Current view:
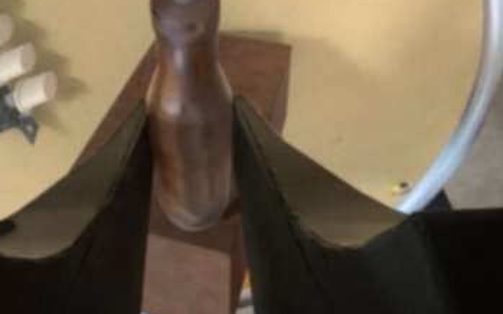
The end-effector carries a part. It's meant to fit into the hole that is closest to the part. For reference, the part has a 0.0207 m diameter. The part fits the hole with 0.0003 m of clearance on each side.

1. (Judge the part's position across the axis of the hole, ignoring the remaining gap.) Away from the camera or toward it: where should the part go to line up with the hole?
Away from it

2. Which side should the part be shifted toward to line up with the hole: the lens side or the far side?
the far side

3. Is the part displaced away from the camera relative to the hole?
No

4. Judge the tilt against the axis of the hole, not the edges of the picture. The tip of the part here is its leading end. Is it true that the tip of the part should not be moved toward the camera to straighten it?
No

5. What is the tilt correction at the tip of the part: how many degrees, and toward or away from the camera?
11° toward the camera

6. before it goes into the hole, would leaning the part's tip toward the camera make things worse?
no

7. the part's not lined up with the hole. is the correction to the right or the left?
to the right
